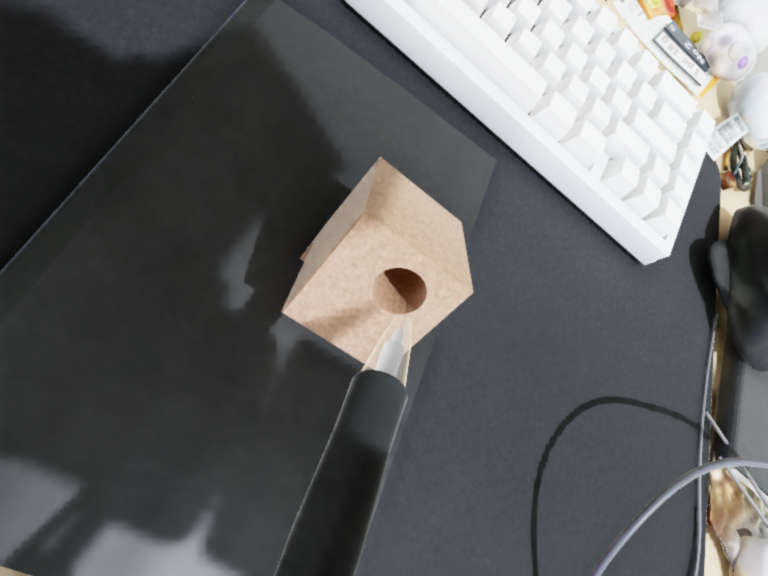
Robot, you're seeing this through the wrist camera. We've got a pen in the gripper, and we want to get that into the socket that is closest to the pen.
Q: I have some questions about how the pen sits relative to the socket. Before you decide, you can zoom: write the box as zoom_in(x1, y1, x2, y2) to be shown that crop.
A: zoom_in(250, 160, 550, 460)
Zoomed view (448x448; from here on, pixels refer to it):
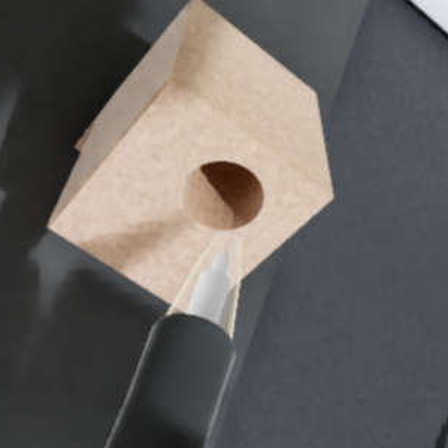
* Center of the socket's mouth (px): (222, 196)
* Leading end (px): (229, 239)
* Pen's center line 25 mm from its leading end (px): (176, 392)
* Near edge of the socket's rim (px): (225, 161)
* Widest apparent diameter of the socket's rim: 83 px
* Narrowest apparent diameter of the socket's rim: 69 px
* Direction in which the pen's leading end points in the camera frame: [0.29, -0.70, 0.66]
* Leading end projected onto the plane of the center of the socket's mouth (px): (232, 197)
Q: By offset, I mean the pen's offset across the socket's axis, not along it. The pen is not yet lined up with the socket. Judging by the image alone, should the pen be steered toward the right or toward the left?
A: Toward the left
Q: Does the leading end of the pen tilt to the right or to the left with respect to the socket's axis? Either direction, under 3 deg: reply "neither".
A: Right
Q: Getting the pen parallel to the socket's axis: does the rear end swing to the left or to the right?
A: Right
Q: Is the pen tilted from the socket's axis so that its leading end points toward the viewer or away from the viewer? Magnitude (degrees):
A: Toward, 14 deg
